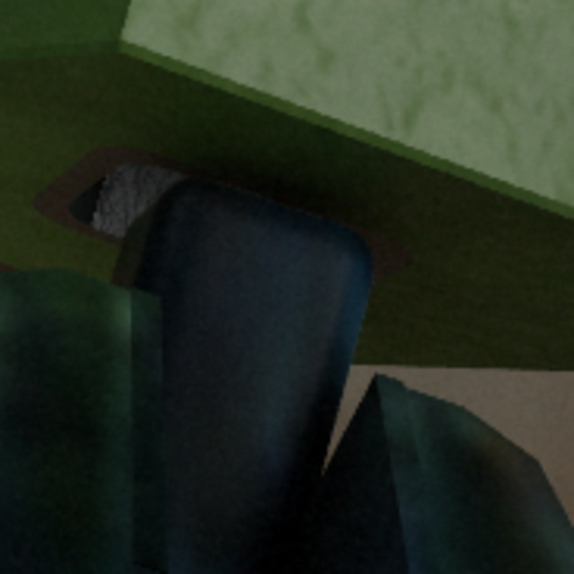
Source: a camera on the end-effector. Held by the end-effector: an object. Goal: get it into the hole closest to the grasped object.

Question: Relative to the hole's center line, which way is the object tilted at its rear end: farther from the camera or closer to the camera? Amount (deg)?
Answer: 0.3 degrees farther
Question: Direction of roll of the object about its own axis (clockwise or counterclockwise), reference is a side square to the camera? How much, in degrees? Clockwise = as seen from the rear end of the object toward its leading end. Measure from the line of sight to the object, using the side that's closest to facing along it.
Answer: 11.4 degrees clockwise
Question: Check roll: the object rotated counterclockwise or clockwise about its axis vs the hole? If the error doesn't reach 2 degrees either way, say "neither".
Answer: Counterclockwise
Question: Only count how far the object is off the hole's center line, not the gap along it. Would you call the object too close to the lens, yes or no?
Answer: Yes
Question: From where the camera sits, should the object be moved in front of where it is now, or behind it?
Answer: behind
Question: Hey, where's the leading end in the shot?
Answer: (256, 219)
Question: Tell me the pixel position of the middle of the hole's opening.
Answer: (217, 231)
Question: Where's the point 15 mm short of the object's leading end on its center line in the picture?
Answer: (197, 426)
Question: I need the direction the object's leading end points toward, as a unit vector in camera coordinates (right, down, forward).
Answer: [0.26, -0.91, 0.33]
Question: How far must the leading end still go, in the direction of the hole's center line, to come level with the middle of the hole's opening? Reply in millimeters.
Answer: 2 mm
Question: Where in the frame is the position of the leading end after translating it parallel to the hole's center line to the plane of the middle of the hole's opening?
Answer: (264, 189)
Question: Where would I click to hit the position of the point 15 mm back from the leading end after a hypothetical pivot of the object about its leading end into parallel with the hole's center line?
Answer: (200, 427)
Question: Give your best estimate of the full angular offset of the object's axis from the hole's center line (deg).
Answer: 0.8
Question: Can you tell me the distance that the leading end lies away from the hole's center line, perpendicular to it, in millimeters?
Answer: 13
